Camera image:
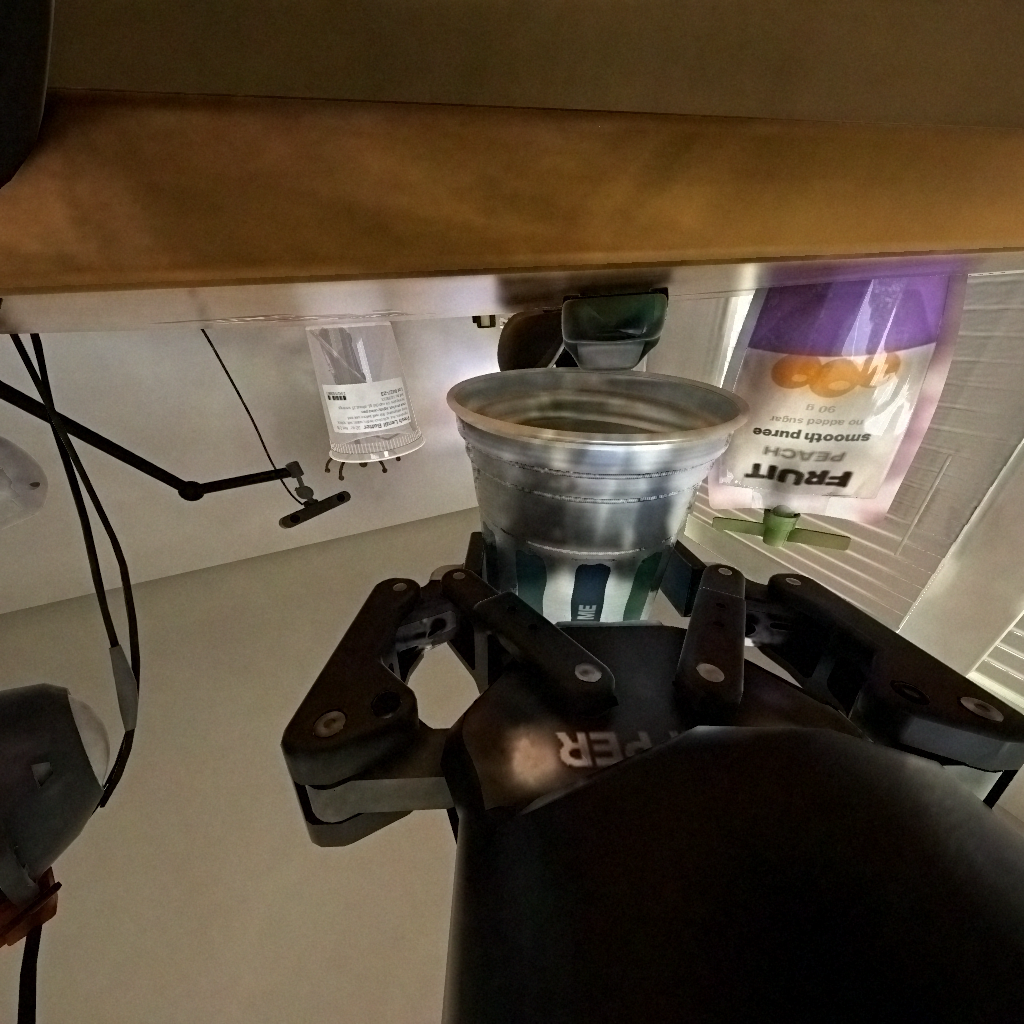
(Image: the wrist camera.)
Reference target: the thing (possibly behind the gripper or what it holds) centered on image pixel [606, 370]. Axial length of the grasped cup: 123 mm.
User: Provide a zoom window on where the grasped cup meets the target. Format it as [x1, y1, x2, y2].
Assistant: [430, 290, 870, 730]
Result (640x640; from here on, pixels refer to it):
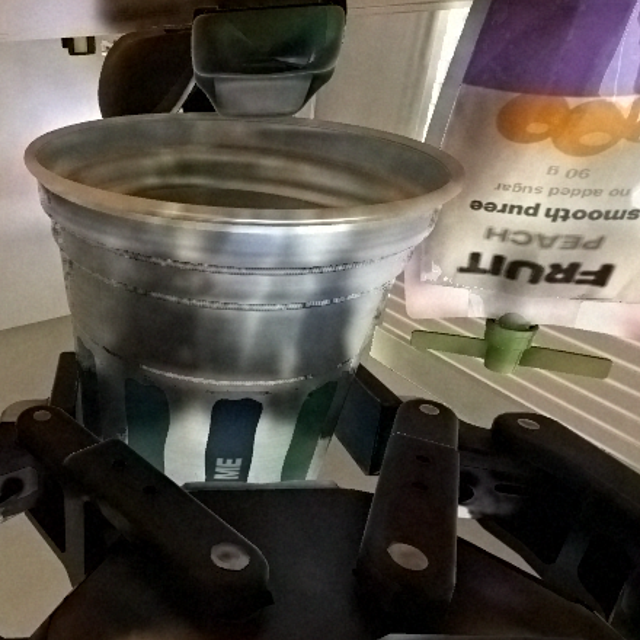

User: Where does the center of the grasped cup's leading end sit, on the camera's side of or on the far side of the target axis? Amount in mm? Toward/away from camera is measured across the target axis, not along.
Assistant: Unclear from this view: probably between 2 mm to the camera's side and 8 mm to the far side. A closer look or another angle would help.

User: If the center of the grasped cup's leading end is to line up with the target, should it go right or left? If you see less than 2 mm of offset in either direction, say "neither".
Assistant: Right

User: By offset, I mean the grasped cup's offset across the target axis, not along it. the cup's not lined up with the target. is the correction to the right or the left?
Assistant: to the right
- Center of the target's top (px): (257, 116)
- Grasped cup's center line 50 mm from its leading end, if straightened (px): (222, 329)
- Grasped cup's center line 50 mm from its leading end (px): (210, 326)
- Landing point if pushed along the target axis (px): (232, 117)
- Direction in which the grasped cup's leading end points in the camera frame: [0.00, -0.86, -0.51]

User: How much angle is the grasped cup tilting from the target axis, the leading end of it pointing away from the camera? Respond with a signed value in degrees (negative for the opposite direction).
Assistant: -1.3

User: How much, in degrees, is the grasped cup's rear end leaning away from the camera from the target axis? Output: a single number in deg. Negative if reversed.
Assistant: 1.3
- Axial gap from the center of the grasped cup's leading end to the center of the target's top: 6 mm

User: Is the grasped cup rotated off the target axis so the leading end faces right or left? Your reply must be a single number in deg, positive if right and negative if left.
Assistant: 4.0

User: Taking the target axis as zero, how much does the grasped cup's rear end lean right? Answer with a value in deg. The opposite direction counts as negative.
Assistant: -4.0
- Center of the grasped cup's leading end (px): (231, 144)
